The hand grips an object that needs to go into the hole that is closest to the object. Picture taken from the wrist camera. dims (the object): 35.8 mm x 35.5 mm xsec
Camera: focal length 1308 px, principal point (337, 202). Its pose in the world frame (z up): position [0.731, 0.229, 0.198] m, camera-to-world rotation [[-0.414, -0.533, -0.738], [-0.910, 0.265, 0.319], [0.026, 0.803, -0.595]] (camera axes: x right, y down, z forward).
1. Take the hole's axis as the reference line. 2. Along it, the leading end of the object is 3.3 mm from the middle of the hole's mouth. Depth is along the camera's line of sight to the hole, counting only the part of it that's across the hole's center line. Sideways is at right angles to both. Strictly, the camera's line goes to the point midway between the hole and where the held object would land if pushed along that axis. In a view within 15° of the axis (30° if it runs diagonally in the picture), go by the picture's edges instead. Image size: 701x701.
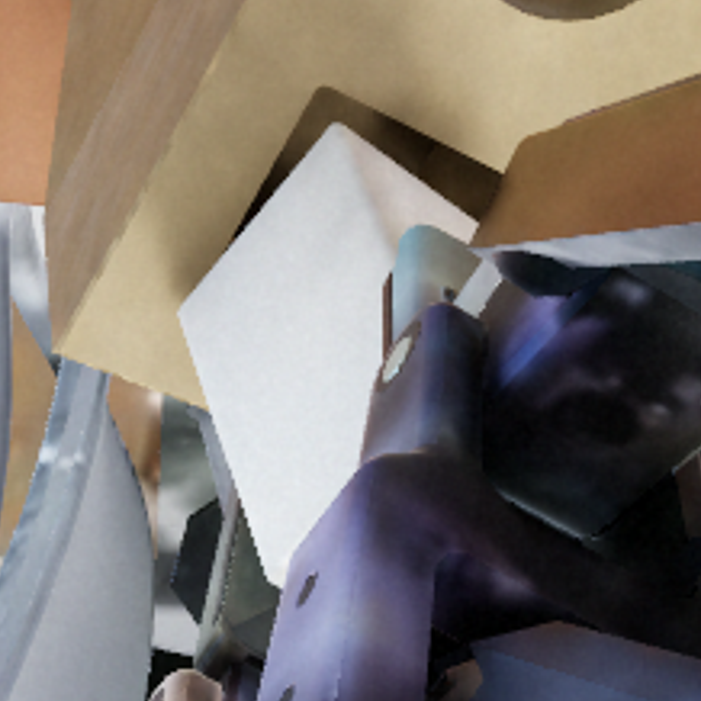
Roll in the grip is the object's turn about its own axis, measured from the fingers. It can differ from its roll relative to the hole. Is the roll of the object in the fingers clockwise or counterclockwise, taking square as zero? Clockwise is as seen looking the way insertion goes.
clockwise
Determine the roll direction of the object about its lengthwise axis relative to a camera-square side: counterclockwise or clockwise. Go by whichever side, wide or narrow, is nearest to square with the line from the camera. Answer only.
counterclockwise
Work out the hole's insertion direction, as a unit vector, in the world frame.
[-0.35, 0.39, -0.85]
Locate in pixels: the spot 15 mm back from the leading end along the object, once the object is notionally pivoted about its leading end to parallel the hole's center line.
(378, 333)
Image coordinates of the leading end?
(350, 282)
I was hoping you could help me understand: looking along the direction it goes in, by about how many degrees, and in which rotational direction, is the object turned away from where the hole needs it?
9° clockwise
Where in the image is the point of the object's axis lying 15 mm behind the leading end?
(371, 336)
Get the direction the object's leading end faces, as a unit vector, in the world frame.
[-0.36, 0.33, -0.87]
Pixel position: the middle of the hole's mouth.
(366, 248)
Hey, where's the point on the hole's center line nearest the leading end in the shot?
(372, 258)
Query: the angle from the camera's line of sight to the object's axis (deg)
30°
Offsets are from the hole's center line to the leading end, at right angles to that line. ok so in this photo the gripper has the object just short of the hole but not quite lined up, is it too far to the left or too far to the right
too far to the left
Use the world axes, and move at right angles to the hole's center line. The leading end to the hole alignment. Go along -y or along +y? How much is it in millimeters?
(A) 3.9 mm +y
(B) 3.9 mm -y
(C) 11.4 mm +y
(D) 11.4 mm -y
B
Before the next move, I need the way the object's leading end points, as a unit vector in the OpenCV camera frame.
[-0.18, -0.42, 0.89]
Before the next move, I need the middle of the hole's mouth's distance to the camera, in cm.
18.6 cm
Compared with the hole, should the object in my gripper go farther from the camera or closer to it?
It should go closer to the camera.
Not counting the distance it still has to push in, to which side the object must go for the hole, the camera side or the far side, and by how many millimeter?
To the camera side, 1.6 mm.
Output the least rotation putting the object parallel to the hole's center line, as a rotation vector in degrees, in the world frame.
[3, 0, -1]
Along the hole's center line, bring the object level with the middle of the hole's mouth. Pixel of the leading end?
(344, 271)
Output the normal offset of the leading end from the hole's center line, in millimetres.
4.6 mm
